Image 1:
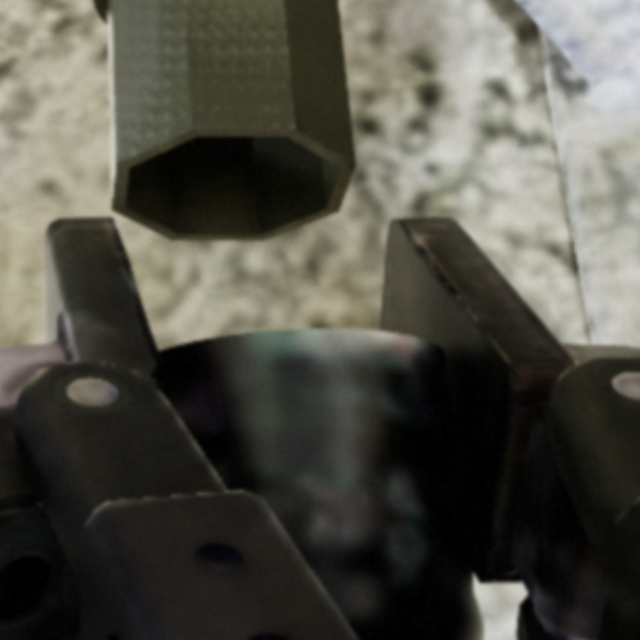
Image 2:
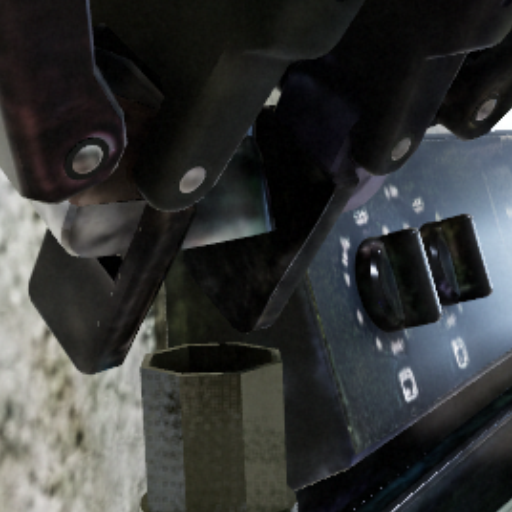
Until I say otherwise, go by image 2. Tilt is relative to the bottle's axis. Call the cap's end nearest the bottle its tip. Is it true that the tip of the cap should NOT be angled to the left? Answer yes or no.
no
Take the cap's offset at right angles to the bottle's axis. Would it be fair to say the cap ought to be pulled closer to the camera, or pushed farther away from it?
pushed
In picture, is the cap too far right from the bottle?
No
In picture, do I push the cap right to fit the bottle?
Yes
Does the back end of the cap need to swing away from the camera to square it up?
No
